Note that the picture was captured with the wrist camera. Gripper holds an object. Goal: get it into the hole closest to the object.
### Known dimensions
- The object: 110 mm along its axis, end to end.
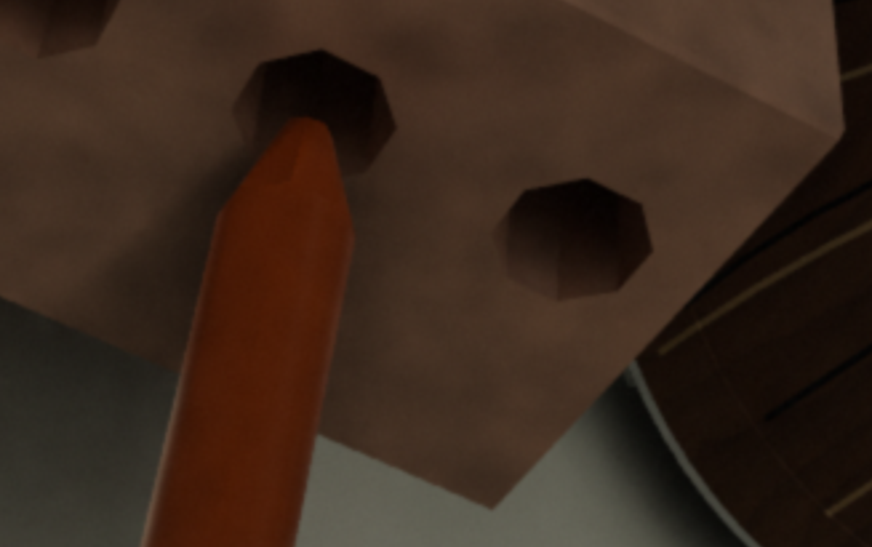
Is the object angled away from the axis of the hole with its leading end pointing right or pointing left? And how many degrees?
right, 3 degrees
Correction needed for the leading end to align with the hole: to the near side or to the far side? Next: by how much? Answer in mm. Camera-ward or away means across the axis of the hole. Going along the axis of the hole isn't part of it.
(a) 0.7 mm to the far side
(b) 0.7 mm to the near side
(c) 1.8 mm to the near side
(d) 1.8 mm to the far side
b
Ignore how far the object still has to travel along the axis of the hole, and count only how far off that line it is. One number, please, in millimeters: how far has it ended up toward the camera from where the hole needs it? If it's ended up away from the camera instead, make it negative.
-0.7 mm
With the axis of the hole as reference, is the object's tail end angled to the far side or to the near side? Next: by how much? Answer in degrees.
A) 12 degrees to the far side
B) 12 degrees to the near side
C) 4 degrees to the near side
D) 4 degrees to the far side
A
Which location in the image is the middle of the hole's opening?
(313, 118)
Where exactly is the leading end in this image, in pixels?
(306, 133)
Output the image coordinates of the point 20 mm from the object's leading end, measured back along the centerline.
(235, 461)
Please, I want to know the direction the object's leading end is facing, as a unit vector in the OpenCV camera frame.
[0.20, -0.88, 0.44]
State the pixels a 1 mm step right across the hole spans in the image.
19.5
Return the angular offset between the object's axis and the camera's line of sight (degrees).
50 degrees
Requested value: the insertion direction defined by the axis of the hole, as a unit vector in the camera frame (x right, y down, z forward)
[0.14, -0.77, 0.62]
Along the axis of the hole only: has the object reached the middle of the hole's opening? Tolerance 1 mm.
yes
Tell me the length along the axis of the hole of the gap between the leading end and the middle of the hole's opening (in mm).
0.4 mm
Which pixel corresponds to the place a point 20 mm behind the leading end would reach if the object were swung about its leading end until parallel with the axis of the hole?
(264, 409)
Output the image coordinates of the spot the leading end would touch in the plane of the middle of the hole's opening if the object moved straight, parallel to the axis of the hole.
(306, 128)
